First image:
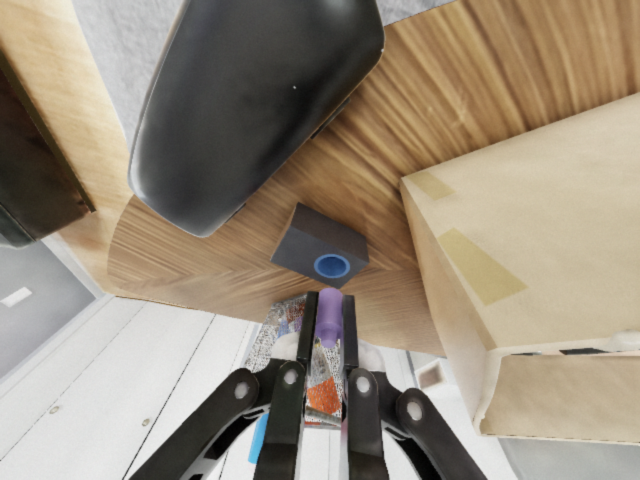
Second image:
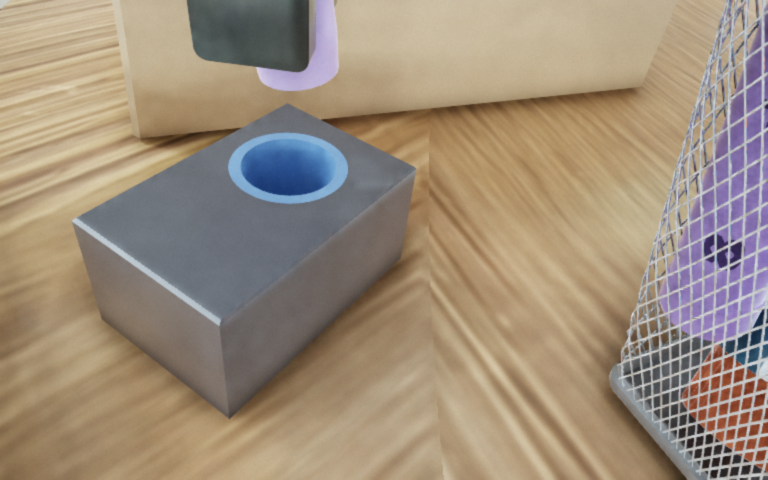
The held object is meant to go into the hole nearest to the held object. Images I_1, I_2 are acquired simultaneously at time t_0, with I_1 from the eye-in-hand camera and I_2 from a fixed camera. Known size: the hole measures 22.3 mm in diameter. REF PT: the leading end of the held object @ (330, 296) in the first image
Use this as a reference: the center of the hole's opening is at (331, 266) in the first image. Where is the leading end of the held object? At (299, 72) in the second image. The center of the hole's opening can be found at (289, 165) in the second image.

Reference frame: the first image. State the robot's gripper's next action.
Tilt the held object's back end 9° farther from the camera, pivoting on its leading end. Move the held object 2.0 mm closer to the camera. Then push it straight in.
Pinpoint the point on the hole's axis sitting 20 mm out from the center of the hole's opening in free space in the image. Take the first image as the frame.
(330, 288)
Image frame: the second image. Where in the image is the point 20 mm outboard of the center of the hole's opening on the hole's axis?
(289, 89)
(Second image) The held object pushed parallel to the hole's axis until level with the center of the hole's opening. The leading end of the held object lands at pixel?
(297, 166)
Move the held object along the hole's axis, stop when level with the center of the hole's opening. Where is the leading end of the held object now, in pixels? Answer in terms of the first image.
(331, 268)
